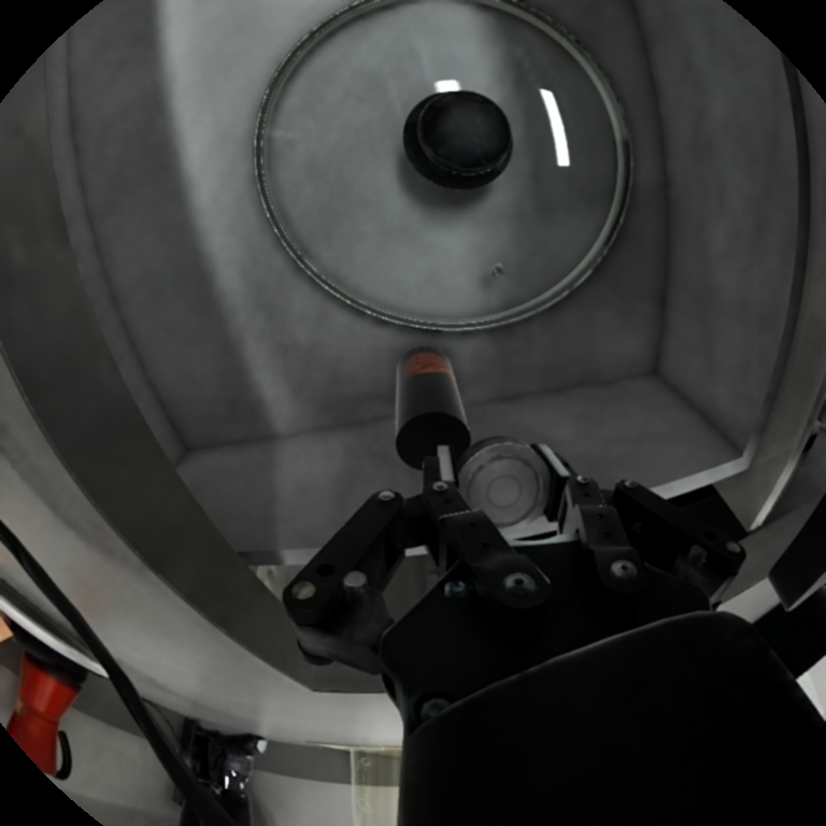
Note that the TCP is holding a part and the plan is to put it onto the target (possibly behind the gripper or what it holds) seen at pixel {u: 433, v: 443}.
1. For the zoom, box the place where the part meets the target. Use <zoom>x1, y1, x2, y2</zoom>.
<zoom>330, 310, 640, 620</zoom>
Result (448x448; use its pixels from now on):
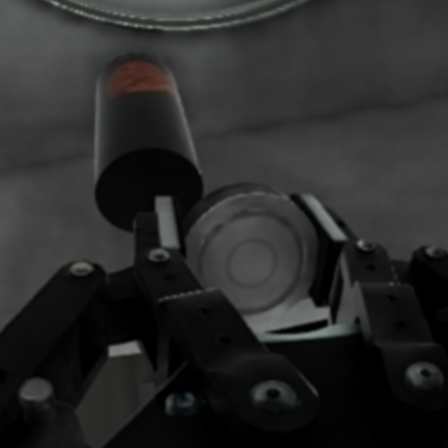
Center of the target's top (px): (149, 194)
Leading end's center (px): (242, 247)
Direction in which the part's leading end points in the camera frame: [0.01, -0.17, 0.99]
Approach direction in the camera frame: [-0.03, -0.55, 0.84]
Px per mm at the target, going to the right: 2.7
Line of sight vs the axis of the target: 38 degrees
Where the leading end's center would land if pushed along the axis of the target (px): (218, 170)
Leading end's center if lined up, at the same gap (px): (159, 274)

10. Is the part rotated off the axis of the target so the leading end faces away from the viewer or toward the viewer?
Away

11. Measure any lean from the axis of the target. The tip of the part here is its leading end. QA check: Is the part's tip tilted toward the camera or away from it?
The tip is tilted 23° away from the camera.

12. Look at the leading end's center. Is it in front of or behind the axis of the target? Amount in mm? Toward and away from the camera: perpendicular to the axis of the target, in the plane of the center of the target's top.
3.6 mm in front

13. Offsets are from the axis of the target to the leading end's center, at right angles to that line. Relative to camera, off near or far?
Near
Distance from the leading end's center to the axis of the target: 26.4 mm
